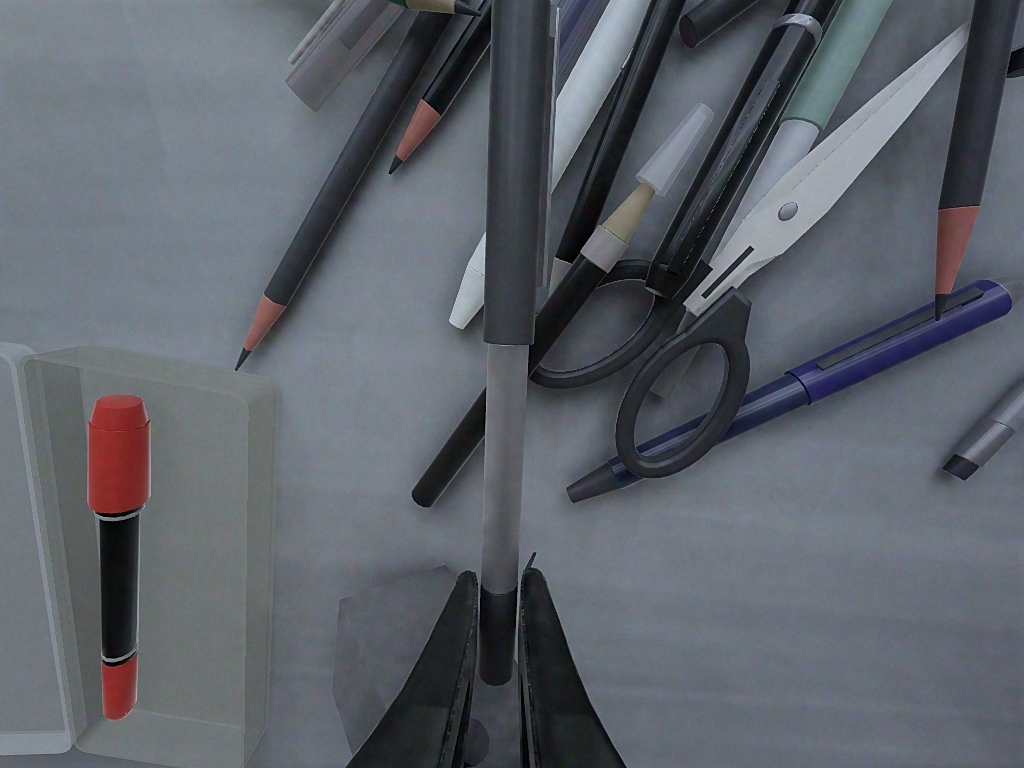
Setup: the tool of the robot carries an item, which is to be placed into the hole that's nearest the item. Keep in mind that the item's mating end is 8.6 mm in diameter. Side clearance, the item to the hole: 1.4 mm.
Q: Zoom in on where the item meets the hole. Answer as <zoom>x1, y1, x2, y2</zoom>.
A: <zoom>330, 438, 660, 768</zoom>
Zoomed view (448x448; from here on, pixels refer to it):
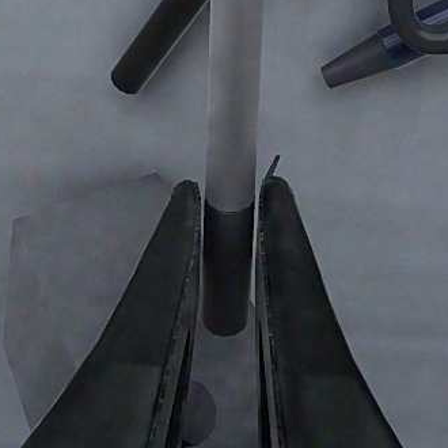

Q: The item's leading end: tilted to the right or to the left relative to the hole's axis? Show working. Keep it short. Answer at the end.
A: Leading end at [225, 315]
50 mm back along its center line: [235, 47]
If it were straight, that would be at [281, 64]
The difference has a component of 48.4 px to the left
At about 6.5 px/mm, that's 48.4 / 6.5 = 7.4 mm
Its tail end leans asin(7.4 / 50) = 9° that way, so its leading end points to the right
So: Right

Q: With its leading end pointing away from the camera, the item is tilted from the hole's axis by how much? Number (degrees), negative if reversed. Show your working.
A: If it were straight, the item would be seen about 40° from end-on
It's seen about 44° from end-on
Its tail end leans 44 - 40 = 4° further from the camera, so its leading end points nearer to the camera
So: -4

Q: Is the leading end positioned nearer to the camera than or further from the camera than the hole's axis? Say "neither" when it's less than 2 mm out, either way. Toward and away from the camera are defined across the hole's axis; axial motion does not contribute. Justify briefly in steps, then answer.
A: Leading end at [225, 315], hole at [185, 411]
Gap along the axis ≈ 20.7 mm
Pushed straight in, it lands at [206, 400]
Its miss has a component of 16.0 px further from the camera
Scale that way ≈ 5.9 px/mm
Offset = 16.0 / 5.9 = 2.7 mm
So: Further
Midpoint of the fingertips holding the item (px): [230, 202]
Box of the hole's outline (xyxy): [154, 379, 216, 447]
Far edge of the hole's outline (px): [193, 379]
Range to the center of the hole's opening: 13.6 cm
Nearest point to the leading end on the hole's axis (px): [203, 325]
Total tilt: 9°
